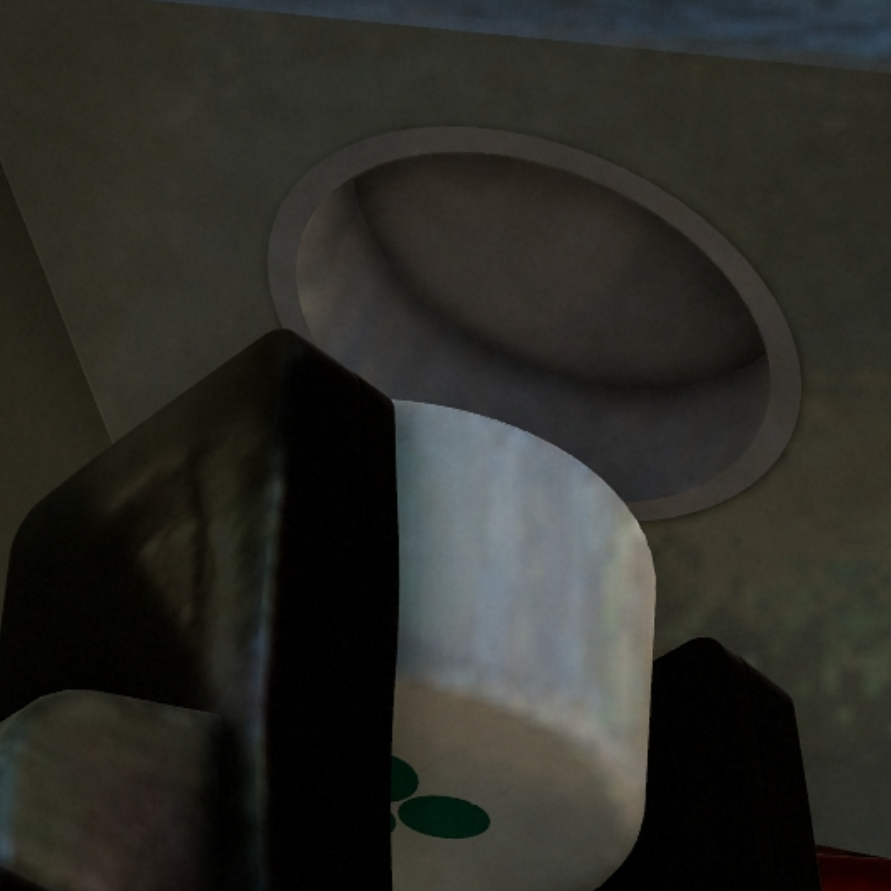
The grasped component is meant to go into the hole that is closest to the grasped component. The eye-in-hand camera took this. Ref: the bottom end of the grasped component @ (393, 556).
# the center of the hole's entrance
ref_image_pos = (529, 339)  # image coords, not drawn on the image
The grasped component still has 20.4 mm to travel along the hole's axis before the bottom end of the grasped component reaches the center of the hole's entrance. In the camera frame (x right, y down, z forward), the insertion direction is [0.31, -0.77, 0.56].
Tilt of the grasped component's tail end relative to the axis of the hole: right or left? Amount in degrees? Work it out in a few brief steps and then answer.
Leading end at (393, 556)
10 mm back along its center line: (377, 702)
If it were straight, that would be at (333, 695)
The difference has a component of 43.2 px right
At about 18.21 px/mm, that's 43.2 / 18.21 = 2.4 mm
Its tail end leans asin(2.4 / 10) = 14° that way, so its leading end points left
Final answer: right, 14°
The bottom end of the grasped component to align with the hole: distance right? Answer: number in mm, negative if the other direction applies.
2.3
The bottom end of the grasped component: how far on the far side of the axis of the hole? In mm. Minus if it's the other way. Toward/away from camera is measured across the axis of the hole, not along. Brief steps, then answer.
Leading end at (393, 556), hole at (529, 339)
Gap along the axis ≈ 20.4 mm
Pushed straight in, it lands at (503, 303)
Its miss has a component of 23.0 px closer to the camera
Scale that way ≈ 10.32 px/mm
Offset = 23.0 / 10.32 = 2.2 mm
Final answer: -2.2
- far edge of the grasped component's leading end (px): (341, 692)
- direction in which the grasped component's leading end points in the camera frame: [0.06, -0.81, 0.58]
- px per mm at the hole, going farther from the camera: 10.2
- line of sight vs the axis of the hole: 51°
